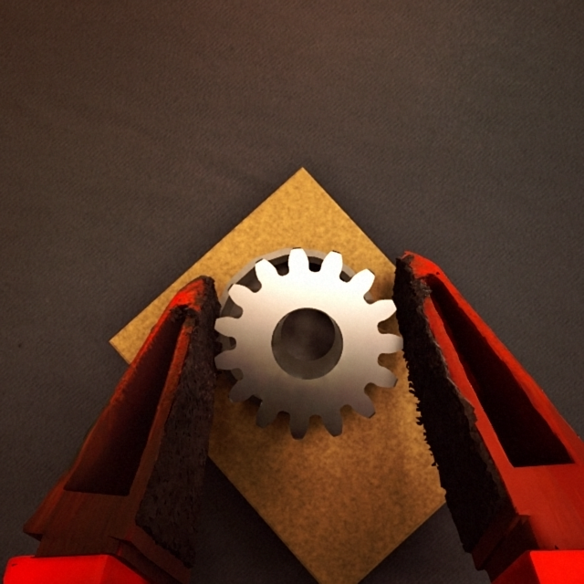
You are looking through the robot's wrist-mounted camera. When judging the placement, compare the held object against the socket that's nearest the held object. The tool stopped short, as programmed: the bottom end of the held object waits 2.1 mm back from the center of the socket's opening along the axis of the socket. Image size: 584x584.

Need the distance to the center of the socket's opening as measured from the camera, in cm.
11.9 cm
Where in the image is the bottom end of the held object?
[308, 333]
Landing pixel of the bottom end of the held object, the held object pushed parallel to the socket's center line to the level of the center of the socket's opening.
[307, 333]
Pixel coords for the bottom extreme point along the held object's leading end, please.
[308, 410]
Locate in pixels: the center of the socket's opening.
[295, 330]
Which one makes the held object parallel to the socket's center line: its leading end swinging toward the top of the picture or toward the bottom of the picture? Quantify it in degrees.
Down, 2.0°
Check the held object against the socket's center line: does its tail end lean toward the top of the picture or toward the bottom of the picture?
Down
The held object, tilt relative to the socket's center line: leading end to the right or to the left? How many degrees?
Right, 1.2°
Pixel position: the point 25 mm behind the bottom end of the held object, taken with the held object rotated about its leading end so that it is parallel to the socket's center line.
[309, 339]
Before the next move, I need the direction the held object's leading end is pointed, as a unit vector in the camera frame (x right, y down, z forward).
[0.05, 0.01, 1.00]
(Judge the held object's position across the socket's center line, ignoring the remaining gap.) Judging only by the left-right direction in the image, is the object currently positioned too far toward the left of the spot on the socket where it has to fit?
No
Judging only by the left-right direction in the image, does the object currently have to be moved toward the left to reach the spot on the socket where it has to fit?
Yes
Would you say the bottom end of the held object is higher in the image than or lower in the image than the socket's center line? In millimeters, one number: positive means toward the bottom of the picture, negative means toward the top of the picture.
1
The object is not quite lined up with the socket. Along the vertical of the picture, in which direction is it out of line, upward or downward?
Downward
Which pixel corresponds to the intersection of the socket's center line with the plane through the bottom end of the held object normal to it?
[295, 330]
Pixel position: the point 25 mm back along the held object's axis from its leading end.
[307, 343]
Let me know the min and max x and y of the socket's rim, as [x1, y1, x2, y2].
[220, 254, 372, 407]
